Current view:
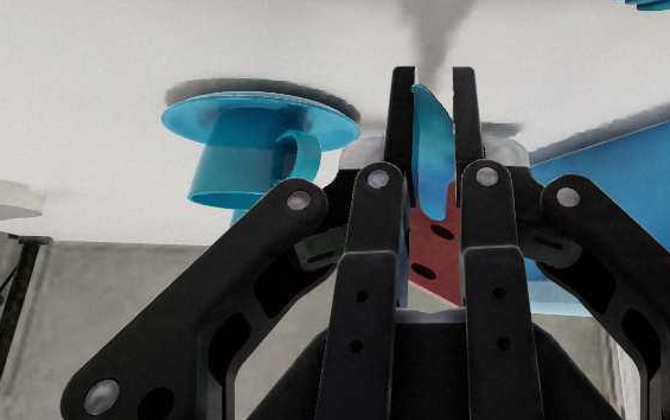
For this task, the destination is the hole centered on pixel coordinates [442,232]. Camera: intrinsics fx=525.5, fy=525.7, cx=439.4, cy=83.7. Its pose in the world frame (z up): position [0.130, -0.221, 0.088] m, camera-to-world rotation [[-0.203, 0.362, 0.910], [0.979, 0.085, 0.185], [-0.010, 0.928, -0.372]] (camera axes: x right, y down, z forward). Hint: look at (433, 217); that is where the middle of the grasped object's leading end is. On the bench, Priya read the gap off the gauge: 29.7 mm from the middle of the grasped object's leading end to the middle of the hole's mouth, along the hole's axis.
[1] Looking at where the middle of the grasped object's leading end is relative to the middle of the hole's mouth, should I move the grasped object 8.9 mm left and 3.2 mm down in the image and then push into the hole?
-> Not yet. That move goes the wrong way. Tilt the grasped object's tail end 8° right and 11° down in the image, pivoting on its leading end. Shift the grasped object 8.9 mm right and 3.2 mm down in the image. Then slide it straight in.
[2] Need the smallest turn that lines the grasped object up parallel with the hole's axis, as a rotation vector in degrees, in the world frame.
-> [-1, 11, -8]
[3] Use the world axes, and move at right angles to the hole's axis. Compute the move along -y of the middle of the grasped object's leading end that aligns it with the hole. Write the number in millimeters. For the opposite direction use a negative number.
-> -9.0
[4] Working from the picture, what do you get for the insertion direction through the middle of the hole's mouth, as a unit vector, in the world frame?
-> [1.00, 0.05, 0.00]
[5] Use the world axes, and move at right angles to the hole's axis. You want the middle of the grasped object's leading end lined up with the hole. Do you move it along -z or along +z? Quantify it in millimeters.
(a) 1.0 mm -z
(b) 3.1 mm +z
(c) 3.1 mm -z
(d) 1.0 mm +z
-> b
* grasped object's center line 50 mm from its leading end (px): (433, 171)
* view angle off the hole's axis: 11°
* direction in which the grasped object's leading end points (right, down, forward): [-0.01, 0.54, 0.84]
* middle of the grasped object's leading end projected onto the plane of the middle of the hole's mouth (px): (424, 225)
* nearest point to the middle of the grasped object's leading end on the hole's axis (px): (453, 224)
